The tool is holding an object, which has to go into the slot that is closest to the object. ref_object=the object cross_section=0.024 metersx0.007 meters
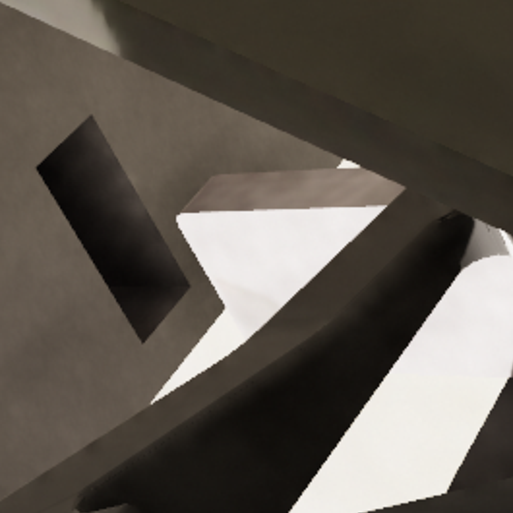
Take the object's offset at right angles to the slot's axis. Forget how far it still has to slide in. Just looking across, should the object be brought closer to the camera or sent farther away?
closer
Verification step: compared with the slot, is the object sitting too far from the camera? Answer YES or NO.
YES
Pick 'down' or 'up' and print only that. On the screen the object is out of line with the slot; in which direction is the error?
down
